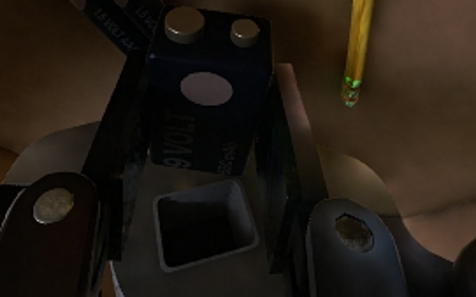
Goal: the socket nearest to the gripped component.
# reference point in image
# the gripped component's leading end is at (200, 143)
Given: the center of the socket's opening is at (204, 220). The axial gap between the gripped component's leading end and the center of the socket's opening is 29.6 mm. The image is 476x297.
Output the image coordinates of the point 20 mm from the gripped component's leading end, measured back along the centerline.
(205, 102)
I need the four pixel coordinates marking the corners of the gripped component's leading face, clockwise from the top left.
(161, 111), (245, 123), (243, 180), (148, 166)
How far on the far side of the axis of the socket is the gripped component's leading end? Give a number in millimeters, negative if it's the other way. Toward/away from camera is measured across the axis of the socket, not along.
8.1
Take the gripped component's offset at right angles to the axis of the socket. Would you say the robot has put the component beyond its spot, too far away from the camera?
Yes
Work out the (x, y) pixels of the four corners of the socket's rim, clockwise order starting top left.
(156, 199), (237, 180), (256, 243), (165, 269)
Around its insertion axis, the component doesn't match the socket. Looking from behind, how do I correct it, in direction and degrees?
Counter-clockwise by 21°
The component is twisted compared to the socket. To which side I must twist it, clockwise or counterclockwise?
Counterclockwise
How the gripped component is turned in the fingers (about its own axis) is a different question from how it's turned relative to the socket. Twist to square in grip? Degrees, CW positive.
-4°
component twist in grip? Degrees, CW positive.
+4°
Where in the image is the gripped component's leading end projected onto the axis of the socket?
(214, 176)
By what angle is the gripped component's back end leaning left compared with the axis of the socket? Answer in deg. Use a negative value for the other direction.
1
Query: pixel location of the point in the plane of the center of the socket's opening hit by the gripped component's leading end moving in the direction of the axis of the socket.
(192, 190)
